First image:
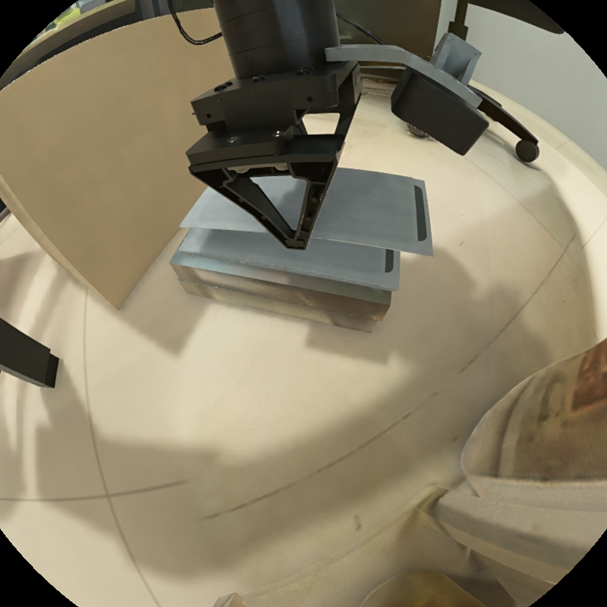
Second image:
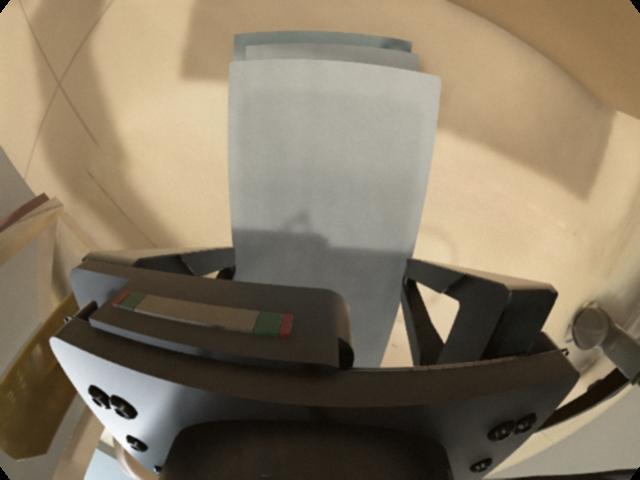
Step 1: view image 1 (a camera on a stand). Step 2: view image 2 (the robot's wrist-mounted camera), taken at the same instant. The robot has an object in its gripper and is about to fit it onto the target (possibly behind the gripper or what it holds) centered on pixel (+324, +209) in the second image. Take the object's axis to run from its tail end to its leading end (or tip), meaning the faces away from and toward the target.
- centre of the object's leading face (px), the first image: [306, 195]
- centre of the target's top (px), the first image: [289, 224]
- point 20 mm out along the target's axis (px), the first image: [288, 205]
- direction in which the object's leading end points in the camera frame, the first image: [0.09, 0.49, 0.87]
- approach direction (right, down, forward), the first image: [0.01, 0.49, 0.87]
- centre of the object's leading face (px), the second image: [320, 265]
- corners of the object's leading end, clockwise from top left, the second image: [231, 62], [439, 76], [374, 380], [251, 370]
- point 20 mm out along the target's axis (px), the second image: [323, 225]
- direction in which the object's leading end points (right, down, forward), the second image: [0.05, -0.43, 0.90]
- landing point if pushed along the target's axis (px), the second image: [322, 232]
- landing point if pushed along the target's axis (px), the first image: [306, 227]

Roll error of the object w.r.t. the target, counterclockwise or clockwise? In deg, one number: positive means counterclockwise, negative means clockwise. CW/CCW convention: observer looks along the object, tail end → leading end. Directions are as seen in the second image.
-1

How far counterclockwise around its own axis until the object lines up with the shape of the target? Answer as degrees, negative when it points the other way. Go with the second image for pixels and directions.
1

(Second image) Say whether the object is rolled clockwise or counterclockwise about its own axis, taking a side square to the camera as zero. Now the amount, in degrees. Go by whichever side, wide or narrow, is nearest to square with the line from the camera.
counterclockwise, 1°

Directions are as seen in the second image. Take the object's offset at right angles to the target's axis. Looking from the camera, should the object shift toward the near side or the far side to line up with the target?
Near side

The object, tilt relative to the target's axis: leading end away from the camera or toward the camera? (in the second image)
away

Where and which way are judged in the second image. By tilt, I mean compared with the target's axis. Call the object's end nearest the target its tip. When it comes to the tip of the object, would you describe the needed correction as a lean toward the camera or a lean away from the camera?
Toward
